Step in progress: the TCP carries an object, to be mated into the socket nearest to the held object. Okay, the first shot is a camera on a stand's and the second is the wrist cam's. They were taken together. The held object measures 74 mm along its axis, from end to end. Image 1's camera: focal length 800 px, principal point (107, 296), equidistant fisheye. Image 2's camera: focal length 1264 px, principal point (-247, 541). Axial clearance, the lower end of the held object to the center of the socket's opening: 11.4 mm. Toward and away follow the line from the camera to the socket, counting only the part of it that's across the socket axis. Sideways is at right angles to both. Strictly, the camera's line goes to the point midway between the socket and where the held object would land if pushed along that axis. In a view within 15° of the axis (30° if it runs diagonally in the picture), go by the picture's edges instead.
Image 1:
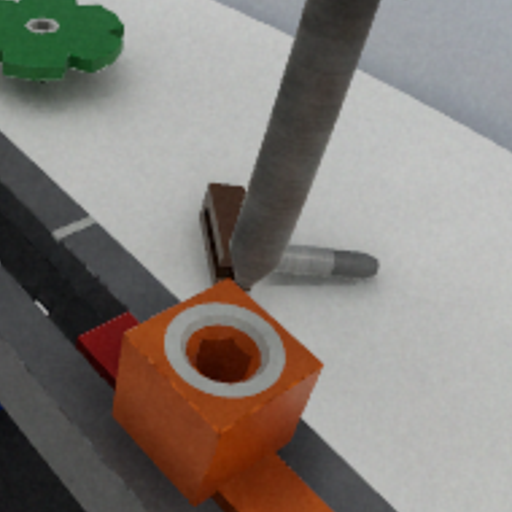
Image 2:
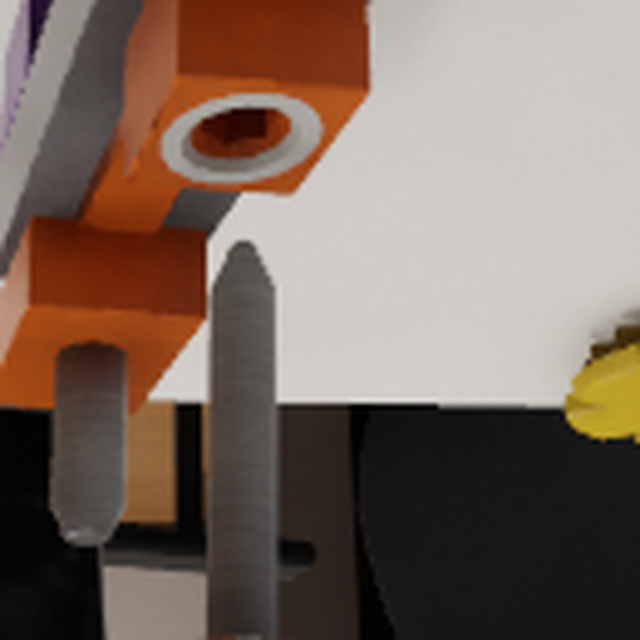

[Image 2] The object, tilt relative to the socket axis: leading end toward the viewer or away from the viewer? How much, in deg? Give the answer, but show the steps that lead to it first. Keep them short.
Leading end at (242, 242)
30 mm back along its center line: (241, 543)
If it were straight, that would be at (248, 537)
The difference has a component of 6.5 px away from the viewer
At about 3.31 px/mm, that's 6.5 / 3.31 = 2.0 mm
Its rear end leans asin(2.0 / 30) = 4° that way, so its leading end points toward the viewer
=> 4° toward
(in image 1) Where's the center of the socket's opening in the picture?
(225, 348)
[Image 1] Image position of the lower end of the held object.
(244, 281)
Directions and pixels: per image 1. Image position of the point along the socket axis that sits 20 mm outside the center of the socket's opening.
(260, 223)
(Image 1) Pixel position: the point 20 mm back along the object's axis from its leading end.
(295, 141)
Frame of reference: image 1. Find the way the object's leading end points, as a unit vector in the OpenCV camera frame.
[-0.12, 0.65, 0.75]
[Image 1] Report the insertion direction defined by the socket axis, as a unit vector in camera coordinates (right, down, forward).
[-0.08, 0.69, 0.72]
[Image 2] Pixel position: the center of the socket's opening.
(239, 141)
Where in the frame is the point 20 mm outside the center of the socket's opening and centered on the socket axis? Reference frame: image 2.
(243, 323)
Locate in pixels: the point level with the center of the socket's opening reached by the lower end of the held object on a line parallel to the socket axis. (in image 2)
(240, 141)
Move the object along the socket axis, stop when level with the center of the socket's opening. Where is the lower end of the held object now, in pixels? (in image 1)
(225, 347)
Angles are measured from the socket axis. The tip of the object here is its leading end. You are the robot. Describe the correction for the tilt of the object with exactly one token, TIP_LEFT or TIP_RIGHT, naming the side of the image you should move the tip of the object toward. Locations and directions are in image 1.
TIP_RIGHT
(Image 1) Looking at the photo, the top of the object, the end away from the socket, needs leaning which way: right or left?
left
